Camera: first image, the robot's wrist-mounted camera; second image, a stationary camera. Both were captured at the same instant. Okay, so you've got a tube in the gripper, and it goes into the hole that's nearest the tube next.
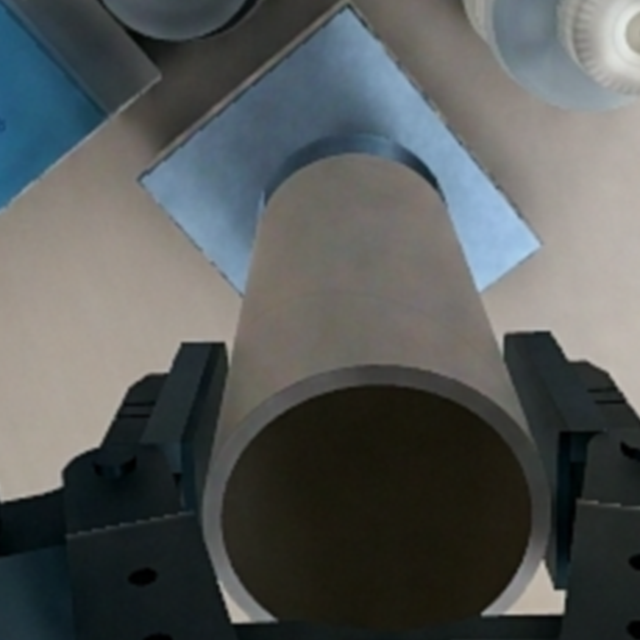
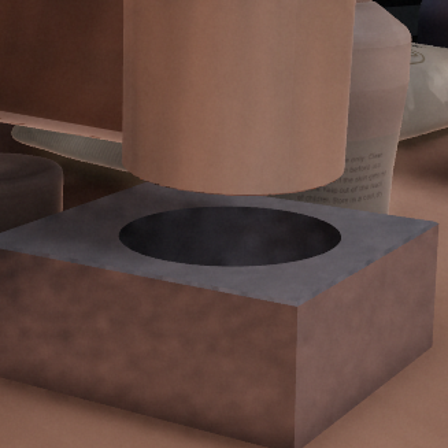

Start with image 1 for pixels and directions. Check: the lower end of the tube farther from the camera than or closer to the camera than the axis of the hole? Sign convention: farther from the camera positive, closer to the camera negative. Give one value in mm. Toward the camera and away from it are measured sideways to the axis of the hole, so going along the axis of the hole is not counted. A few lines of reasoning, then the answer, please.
Image 1: leading end at [355, 250], hole at [352, 227]
Image 2: leading end at [233, 164], hole at [229, 233]
Let g be the gap along the axis, d the offset away from image 1's camera, and s the offset to the right in image 1
s ≈ 0.3 mm
In image 1 it looks 5.0 mm out along the axis: 0.28 g + 0.96 d = 5.0
In image 2 it looks 14.1 mm out along the axis: 0.96 g - 0.25 d + 0.11 s = 14.1
Solving: g = 14.9 mm, d = 0.9 mm
Final answer: 0.9

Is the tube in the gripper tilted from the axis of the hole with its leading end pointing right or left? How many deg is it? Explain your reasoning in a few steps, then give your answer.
Leading end at [355, 250]
50 mm back along its center line: [363, 352]
If it were straight, that would be at [360, 338]
The difference has a component of 2.2 px right
At about 5.75 px/mm, that's 2.2 / 5.75 = 0.4 mm
Its tail end leans asin(0.4 / 50) = 0° that way
Final answer: 0°

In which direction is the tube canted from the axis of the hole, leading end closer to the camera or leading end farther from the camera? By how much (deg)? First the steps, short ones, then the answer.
If it were straight, the tube would be seen about 18° from end-on
It's seen about 21° from end-on
Its tail end leans 21 - 18 = 3° farther from the camera, so its leading end points closer to the camera
Final answer: Closer, 3°

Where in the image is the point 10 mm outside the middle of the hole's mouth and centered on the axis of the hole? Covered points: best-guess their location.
[353, 240]

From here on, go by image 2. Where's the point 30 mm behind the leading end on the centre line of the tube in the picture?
[238, 15]

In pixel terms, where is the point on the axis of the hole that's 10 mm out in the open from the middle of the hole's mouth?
[230, 186]

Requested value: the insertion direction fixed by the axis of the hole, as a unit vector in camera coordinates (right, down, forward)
[0.00, 0.96, 0.28]

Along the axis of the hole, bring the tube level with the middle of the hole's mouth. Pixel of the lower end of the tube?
[232, 234]

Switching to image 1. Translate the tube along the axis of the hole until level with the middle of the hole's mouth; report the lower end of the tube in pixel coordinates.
[353, 231]

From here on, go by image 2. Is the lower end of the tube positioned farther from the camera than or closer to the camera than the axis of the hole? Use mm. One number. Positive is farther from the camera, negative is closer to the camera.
-0.7

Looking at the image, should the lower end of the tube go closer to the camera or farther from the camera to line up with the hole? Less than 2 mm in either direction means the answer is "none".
none
